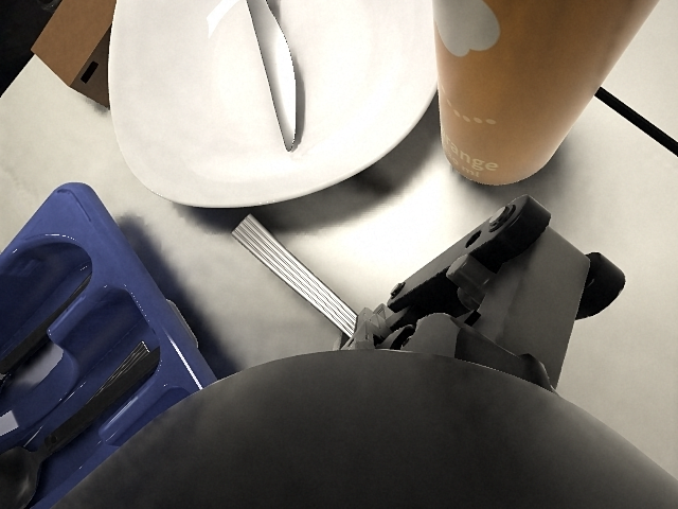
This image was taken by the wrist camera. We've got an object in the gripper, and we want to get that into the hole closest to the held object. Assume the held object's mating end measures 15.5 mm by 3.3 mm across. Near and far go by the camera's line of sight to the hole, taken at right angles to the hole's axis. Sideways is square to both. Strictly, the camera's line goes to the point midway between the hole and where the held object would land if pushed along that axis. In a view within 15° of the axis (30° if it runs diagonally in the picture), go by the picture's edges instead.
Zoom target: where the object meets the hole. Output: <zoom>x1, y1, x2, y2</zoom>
<zoom>0, 0, 360, 360</zoom>
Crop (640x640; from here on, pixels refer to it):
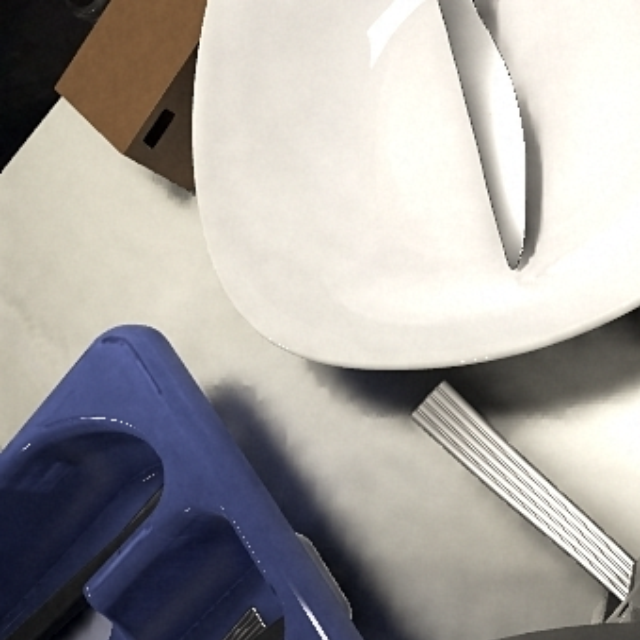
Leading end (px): (427, 398)
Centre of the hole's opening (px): (158, 128)
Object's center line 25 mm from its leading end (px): (479, 447)
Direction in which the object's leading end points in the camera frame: [-0.71, -0.60, 0.36]
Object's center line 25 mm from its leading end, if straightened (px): (481, 449)

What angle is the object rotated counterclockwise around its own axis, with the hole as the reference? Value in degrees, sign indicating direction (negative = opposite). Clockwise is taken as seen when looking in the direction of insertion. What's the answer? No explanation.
-12.3

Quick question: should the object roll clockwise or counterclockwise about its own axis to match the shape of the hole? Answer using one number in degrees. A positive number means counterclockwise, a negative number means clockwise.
+12.3

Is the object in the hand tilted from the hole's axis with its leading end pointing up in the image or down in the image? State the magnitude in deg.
0.4° down

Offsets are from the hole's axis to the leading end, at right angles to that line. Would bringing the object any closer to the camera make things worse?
Yes

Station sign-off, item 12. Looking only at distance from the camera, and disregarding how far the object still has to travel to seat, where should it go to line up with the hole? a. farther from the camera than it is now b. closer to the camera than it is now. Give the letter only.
a

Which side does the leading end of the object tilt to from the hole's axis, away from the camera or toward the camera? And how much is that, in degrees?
3.5° away

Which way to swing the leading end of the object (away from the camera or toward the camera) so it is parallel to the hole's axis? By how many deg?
3.5° toward
